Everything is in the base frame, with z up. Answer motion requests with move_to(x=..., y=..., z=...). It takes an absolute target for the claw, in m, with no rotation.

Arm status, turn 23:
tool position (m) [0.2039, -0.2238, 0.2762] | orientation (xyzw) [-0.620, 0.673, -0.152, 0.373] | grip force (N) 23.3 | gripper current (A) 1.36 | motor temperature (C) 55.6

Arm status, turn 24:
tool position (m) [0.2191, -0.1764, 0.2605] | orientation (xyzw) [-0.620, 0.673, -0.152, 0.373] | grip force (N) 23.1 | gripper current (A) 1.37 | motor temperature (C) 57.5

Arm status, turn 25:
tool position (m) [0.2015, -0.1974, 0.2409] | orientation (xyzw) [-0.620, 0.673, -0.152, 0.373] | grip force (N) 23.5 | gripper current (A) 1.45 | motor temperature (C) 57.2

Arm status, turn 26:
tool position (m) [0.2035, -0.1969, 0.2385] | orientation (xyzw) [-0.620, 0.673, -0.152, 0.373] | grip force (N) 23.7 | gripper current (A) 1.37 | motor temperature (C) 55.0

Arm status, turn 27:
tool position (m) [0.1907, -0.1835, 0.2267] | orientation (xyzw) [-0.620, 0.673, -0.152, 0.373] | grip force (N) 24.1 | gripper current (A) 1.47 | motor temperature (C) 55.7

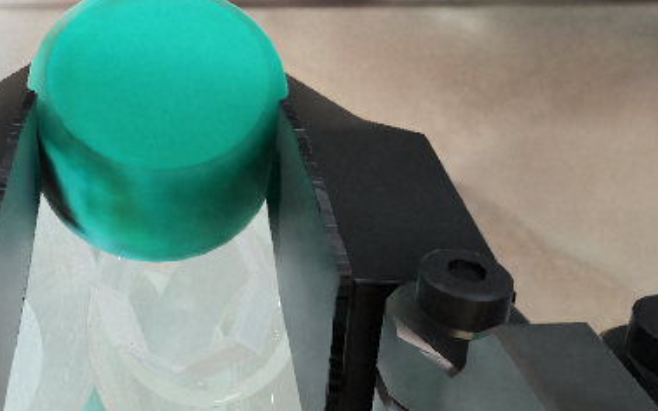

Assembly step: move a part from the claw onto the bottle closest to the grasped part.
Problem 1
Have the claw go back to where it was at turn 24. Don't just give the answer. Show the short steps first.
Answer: Now at [0.1907, -0.1835, 0.2267]
Move by [0.0284, 0.0071, 0.0338]
x: 0.1907 + 0.0284 = 0.2191
y: -0.1835 + 0.0071 = -0.1764
z: 0.2267 + 0.0338 = 0.2605
=> move_to(x=0.2191, y=-0.1764, z=0.2605)
